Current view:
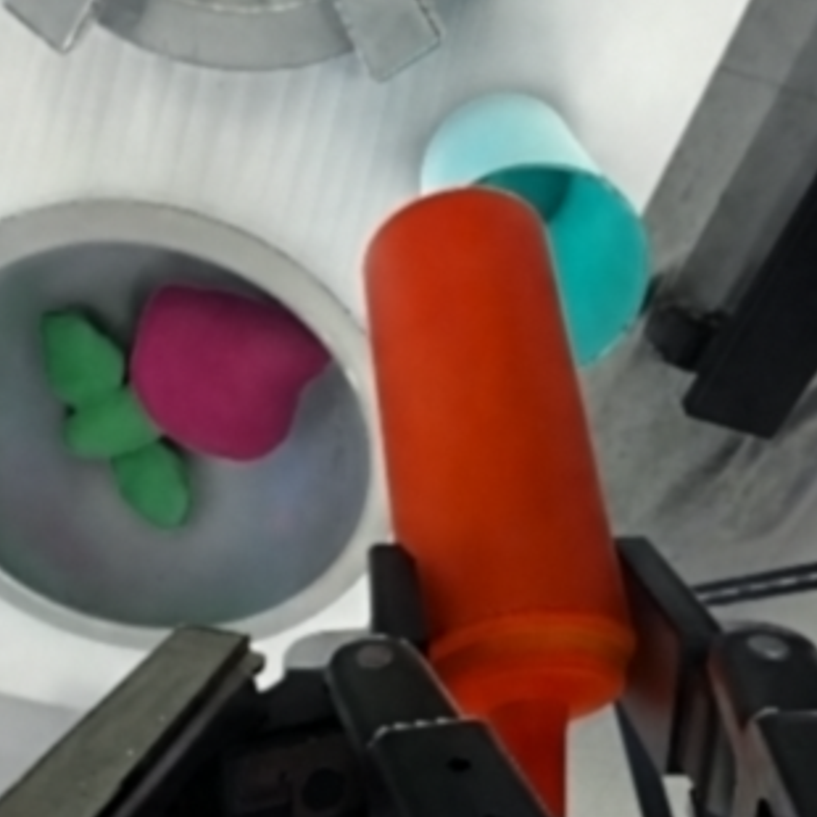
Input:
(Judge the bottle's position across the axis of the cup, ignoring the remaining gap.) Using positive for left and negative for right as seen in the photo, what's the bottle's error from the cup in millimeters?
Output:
+12.9 mm

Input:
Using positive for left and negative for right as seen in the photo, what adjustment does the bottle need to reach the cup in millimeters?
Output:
-12.9 mm

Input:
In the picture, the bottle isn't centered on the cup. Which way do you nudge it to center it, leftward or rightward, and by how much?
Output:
Rightward, 12.9 mm

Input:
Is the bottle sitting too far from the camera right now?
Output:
No

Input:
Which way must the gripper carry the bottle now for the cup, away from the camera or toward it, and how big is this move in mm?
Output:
Away from the camera, 13.5 mm.

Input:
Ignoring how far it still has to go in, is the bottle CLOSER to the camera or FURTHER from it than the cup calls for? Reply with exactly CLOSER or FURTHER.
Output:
CLOSER

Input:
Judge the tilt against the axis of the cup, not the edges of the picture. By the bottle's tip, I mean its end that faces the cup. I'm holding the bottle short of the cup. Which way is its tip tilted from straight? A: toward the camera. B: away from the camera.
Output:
A

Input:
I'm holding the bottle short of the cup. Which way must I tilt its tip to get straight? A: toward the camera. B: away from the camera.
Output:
B

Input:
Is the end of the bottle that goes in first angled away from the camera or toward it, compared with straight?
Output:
toward
